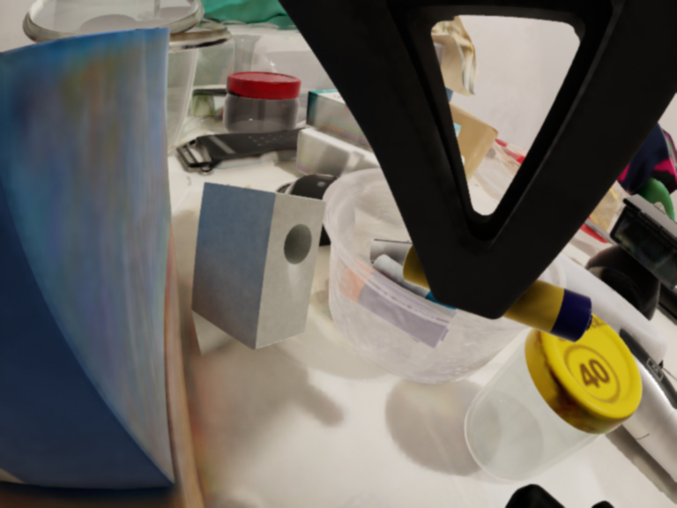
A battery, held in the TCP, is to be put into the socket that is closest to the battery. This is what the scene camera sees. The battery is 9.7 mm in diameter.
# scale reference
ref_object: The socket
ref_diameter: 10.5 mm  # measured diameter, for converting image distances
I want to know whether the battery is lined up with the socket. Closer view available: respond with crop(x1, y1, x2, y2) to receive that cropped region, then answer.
crop(230, 40, 650, 460)
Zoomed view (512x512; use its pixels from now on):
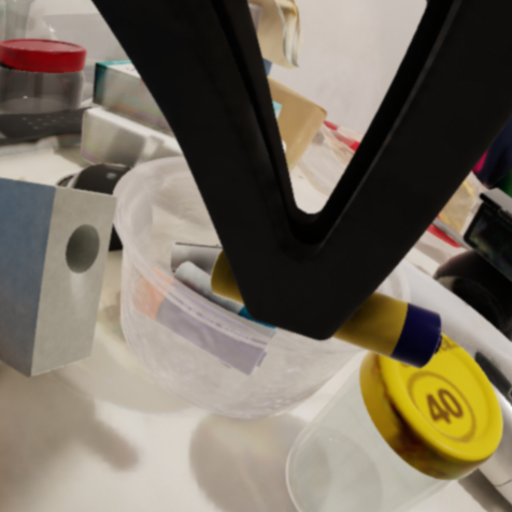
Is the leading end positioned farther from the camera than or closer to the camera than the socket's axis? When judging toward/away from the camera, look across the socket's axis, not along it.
farther
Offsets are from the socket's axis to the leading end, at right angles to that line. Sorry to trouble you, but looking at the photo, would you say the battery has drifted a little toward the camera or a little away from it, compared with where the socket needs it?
away
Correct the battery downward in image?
Yes
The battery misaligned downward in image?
No
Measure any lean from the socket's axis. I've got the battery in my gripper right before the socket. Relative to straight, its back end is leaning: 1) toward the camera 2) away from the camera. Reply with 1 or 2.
2
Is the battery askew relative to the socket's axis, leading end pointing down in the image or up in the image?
up
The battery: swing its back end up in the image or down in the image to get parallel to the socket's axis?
up
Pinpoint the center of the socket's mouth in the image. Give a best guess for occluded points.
(83, 249)
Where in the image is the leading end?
(220, 268)
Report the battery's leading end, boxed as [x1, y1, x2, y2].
[208, 243, 230, 293]
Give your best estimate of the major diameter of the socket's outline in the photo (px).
51 px
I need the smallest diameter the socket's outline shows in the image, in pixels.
32 px
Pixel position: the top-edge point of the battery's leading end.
(228, 243)
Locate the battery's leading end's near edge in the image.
(211, 265)
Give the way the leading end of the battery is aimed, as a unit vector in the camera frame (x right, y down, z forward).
[-0.82, -0.29, 0.50]
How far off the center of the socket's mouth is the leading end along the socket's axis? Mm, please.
28.1 mm
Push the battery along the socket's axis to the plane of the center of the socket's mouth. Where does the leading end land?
(101, 237)
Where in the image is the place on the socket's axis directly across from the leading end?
(205, 284)
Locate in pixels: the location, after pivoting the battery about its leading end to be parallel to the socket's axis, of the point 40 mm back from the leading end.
(434, 327)
